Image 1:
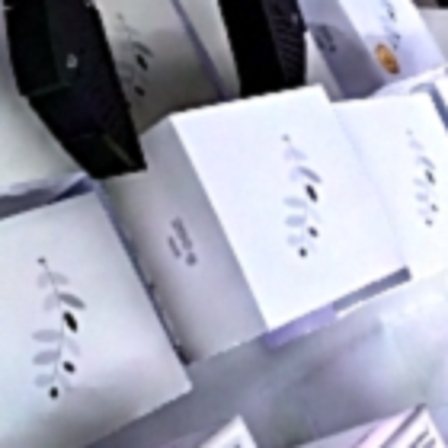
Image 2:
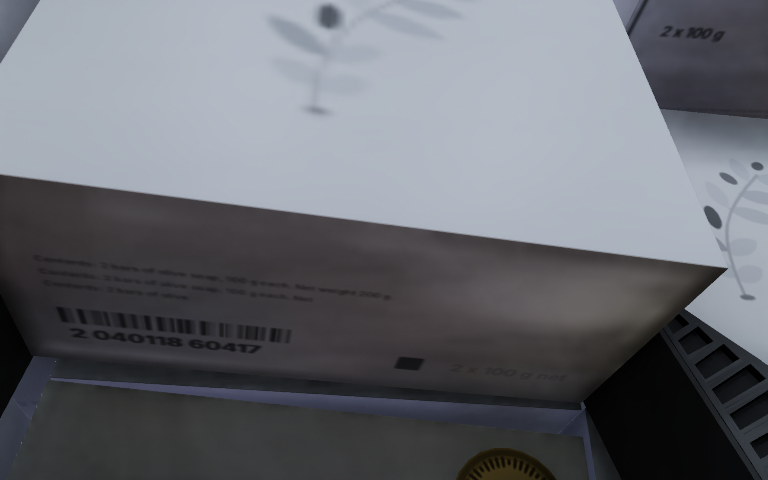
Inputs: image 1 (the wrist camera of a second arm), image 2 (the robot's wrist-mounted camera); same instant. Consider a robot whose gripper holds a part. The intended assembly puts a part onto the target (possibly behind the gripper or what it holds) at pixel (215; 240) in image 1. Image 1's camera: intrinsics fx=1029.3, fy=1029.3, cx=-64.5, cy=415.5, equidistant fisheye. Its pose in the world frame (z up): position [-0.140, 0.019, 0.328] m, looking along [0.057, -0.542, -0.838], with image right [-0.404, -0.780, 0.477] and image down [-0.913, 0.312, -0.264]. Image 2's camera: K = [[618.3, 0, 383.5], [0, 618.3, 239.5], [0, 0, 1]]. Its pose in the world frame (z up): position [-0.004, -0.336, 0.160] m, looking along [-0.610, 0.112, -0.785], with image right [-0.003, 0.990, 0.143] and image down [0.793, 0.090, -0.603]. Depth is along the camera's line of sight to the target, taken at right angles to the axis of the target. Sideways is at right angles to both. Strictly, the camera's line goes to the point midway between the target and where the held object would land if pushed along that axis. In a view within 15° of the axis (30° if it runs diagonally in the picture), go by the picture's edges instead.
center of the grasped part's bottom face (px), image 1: (224, 236)
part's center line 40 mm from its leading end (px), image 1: (288, 200)
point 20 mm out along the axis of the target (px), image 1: (247, 222)
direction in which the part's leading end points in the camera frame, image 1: [-0.44, 0.23, 0.87]
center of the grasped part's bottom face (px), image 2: (336, 205)
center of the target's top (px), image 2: (339, 219)
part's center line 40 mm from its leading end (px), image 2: (368, 59)
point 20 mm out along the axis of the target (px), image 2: (347, 159)
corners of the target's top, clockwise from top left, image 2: (156, 75), (524, 117), (584, 412), (46, 379)
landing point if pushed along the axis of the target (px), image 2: (334, 218)
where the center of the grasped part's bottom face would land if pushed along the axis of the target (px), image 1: (217, 240)
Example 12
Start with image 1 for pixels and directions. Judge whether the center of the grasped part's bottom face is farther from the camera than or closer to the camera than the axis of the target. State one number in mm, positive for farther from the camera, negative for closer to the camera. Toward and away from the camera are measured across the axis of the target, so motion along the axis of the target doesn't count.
1
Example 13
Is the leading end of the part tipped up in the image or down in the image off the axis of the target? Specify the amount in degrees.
up, 1°
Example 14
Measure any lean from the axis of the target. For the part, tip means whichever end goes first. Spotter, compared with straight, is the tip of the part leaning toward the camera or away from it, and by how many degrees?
Away from the camera, 4°
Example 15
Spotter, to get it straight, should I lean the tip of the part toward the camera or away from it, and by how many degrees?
Toward the camera, 4°
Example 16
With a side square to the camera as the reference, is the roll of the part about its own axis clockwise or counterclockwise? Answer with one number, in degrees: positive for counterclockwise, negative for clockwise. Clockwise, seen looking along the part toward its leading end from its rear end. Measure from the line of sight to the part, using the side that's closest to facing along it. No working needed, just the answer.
-6
